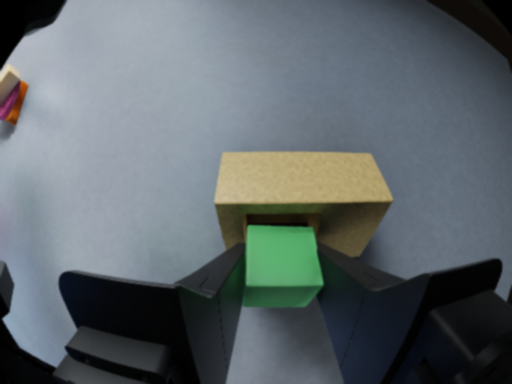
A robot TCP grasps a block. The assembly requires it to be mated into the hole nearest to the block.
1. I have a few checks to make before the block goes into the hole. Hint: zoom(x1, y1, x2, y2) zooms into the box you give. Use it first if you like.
zoom(180, 170, 330, 320)
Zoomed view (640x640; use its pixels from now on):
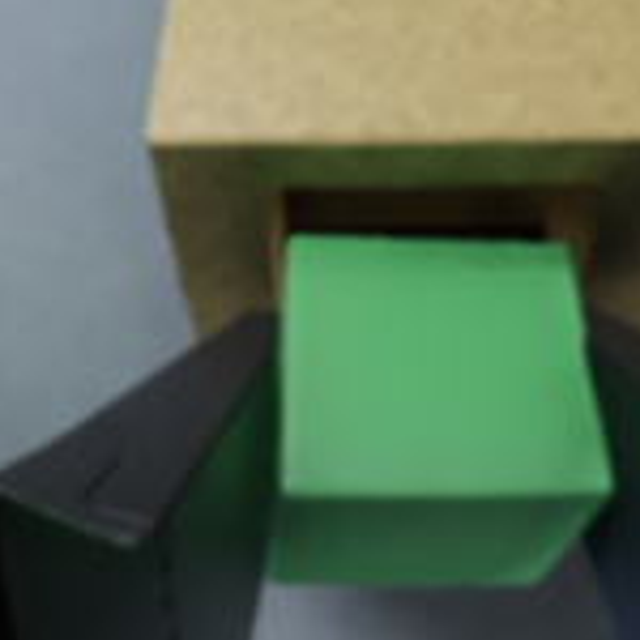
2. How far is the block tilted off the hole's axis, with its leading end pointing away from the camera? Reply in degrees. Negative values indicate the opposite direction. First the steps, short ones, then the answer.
If it were straight, the block would be seen about 58° from end-on
It's seen about 57° from end-on
Its back end leans 58 - 57 = 1° toward the camera, so its leading end points away from the camera
Answer: 1
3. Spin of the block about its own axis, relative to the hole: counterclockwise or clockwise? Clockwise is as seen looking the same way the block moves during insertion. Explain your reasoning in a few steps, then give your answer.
Across its leading end, its midline runs from (284, 292) to (537, 301)
Matched to the hole, that would run from (284, 300) to (540, 293)
So it's rolled about 6° clockwise
Answer: Clockwise
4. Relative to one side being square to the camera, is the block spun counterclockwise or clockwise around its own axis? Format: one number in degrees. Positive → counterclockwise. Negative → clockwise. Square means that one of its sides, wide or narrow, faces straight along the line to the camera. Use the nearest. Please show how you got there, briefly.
Across its leading end, its midline runs from (284, 292) to (537, 301)
Square to the camera, that would run from (285, 306) to (541, 287)
So it's rolled about 11° clockwise
Answer: -11
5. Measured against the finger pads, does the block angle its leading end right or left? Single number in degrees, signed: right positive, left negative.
-1
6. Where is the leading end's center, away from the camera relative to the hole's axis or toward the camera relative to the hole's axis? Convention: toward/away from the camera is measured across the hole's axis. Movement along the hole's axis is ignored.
Away
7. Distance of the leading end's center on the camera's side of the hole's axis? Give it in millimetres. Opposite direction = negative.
-1.8
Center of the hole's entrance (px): (430, 273)
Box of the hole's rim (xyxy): [264, 182, 610, 343]
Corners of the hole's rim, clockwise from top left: (264, 187), (610, 182), (560, 338), (280, 343)
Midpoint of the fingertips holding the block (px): (405, 358)
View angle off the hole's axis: 57°
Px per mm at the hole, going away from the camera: 5.0
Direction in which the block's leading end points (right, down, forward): [-0.01, -0.71, 0.70]
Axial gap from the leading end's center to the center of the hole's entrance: 1.9 mm
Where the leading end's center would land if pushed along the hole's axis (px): (412, 283)
